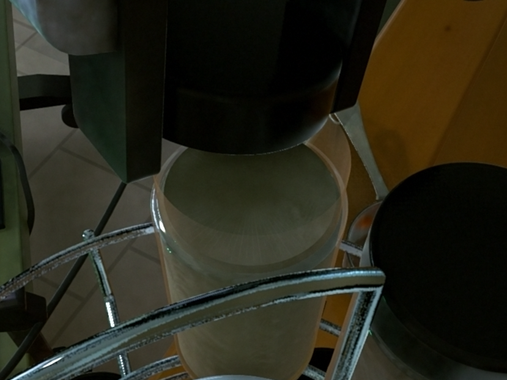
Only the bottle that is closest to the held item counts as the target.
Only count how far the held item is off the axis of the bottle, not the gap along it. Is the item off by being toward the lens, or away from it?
Away from the lens, 14 mm.

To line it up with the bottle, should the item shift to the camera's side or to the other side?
the camera's side

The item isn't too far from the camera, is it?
Yes, it is.

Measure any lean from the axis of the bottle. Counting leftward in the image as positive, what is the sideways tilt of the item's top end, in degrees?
-6.8°

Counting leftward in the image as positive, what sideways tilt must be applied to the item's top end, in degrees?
6.8°

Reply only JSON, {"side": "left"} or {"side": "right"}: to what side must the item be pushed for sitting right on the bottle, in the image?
{"side": "right"}

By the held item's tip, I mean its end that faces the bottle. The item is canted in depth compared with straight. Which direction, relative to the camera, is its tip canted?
Toward the camera

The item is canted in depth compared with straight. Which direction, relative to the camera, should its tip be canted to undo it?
Away from the camera
